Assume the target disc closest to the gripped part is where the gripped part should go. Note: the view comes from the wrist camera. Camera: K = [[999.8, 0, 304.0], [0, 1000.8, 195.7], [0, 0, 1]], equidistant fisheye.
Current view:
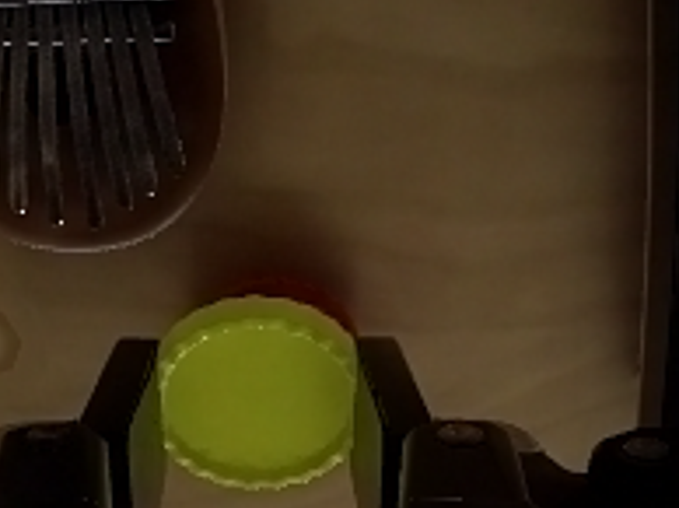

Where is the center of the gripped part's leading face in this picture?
(258, 384)
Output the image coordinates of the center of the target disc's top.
(278, 370)
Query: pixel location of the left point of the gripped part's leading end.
(150, 384)
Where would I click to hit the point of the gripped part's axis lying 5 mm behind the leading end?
(257, 406)
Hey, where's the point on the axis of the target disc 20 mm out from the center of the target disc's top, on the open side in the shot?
(280, 440)
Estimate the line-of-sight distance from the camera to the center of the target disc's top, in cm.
18.6 cm
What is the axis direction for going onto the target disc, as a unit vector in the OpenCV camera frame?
[-0.04, -0.45, 0.89]
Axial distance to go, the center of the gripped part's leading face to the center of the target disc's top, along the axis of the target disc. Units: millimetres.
32.5 mm
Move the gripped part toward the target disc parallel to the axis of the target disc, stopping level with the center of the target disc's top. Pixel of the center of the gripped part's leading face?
(258, 270)
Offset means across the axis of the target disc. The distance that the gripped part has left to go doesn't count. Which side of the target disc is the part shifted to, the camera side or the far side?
The camera side, 21.6 mm.
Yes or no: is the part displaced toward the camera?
Yes
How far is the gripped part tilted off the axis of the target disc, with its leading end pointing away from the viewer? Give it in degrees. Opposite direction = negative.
-1
